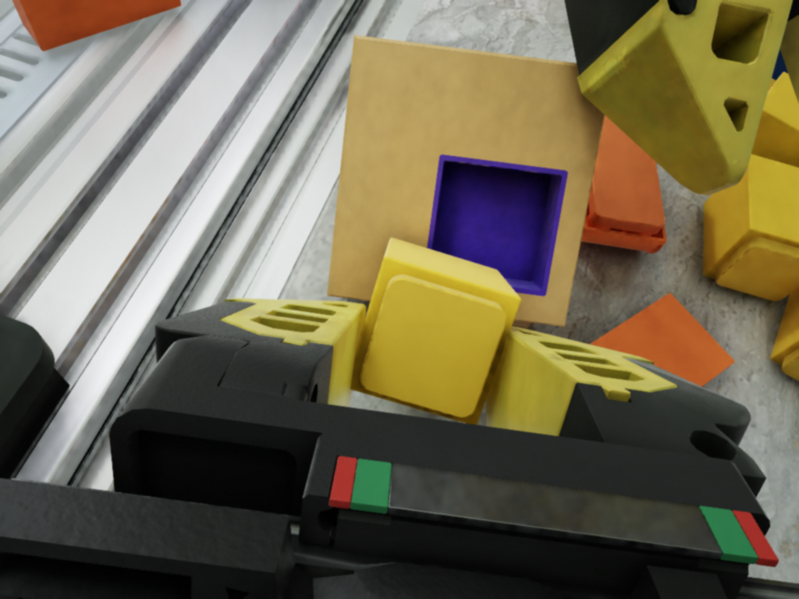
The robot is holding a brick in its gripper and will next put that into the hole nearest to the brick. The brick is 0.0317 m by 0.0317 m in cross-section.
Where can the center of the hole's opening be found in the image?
(493, 226)
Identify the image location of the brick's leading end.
(427, 306)
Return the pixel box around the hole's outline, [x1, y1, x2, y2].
[427, 159, 562, 291]
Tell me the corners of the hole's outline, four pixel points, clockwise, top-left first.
(444, 159), (562, 175), (541, 291), (427, 276)
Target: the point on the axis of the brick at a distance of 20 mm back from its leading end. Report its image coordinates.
(429, 323)
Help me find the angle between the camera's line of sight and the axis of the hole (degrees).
8
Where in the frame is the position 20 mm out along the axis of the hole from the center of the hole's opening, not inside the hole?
(502, 234)
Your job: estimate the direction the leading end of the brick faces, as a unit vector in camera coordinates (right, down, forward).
[0.02, -0.21, 0.98]
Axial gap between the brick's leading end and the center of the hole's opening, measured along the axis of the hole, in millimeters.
Unclear from nearly end-on: roughly 0 to 19 mm. A side view would settle it.
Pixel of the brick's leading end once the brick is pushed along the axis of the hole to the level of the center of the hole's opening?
(427, 304)
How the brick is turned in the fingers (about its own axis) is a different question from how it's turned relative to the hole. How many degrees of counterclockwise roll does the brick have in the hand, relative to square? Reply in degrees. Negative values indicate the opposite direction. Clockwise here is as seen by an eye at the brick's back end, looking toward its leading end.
-9
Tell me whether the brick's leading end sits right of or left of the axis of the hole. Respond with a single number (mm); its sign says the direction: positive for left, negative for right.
18.3
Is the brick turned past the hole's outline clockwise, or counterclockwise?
clockwise
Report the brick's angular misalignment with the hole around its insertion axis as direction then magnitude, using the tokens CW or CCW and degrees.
CW 10
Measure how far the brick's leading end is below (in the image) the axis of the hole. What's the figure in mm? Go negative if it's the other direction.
22.4
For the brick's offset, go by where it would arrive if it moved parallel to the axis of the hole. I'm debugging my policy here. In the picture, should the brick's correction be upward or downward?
Upward
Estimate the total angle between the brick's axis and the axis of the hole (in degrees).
1
